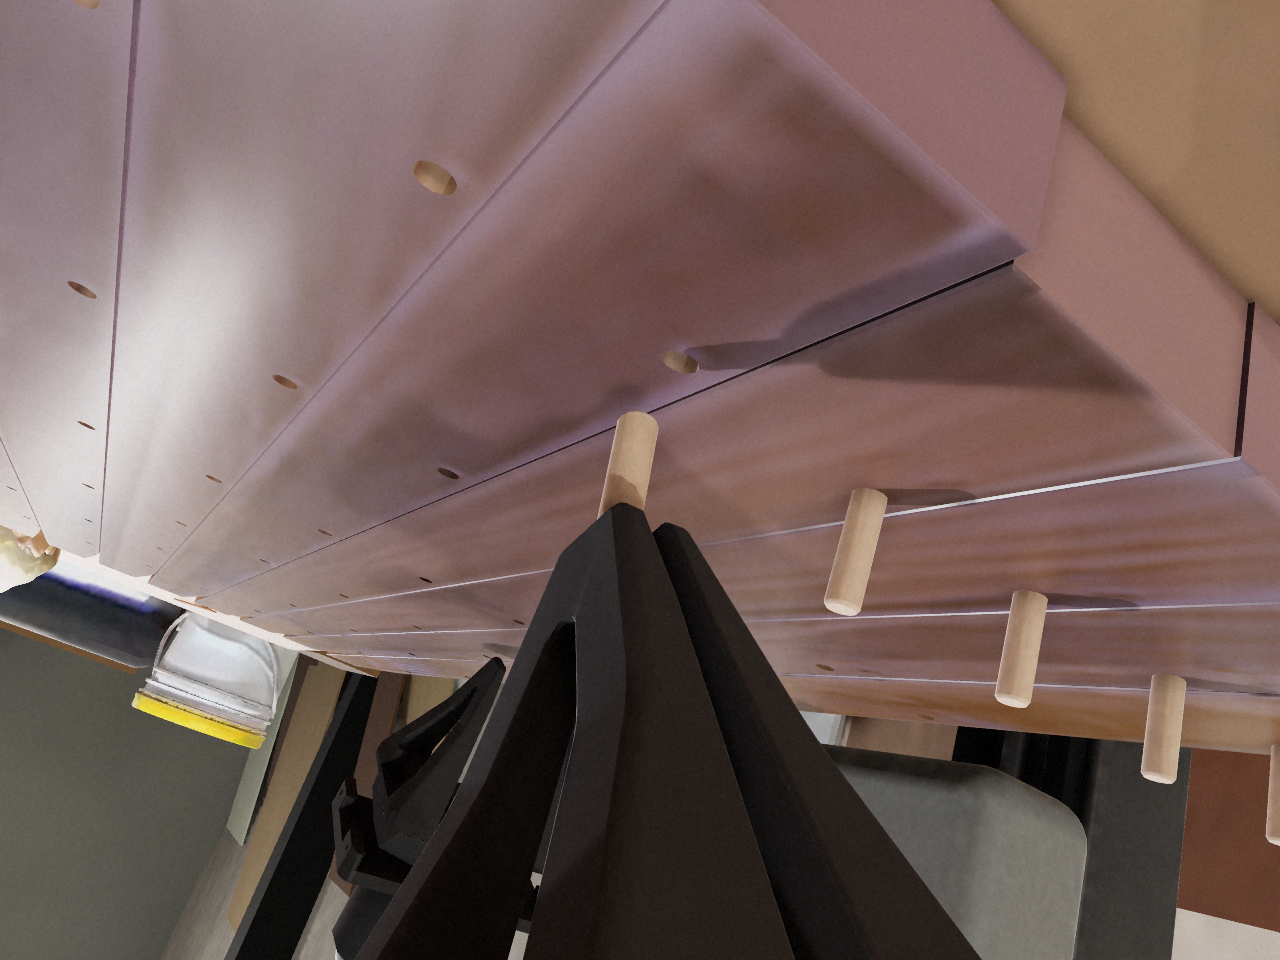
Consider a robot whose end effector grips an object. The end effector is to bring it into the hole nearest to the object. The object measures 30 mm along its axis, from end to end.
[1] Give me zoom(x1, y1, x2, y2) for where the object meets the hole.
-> zoom(470, 290, 740, 560)
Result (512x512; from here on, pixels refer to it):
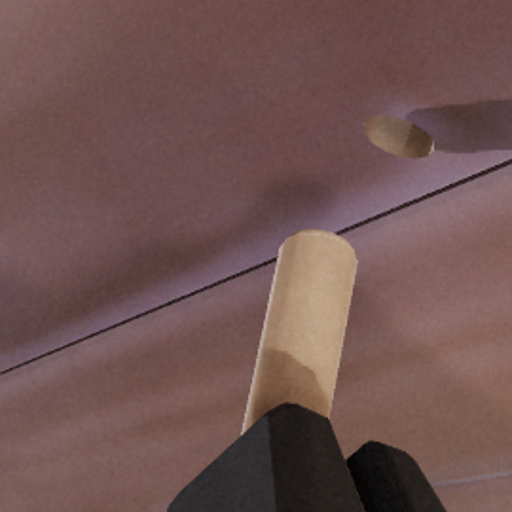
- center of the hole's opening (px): (398, 137)
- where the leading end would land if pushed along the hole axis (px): (359, 140)
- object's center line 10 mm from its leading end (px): (296, 369)

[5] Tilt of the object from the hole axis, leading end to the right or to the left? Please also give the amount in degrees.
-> 8 degrees left

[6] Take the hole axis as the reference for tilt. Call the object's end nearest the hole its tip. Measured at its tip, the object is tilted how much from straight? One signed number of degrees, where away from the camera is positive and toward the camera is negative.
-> +5°

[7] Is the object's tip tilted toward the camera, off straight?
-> No.
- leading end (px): (320, 246)
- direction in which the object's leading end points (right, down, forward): [0.17, -0.89, 0.43]

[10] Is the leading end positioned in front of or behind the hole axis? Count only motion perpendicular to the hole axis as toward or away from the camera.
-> behind
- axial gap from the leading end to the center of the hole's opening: 9.2 mm
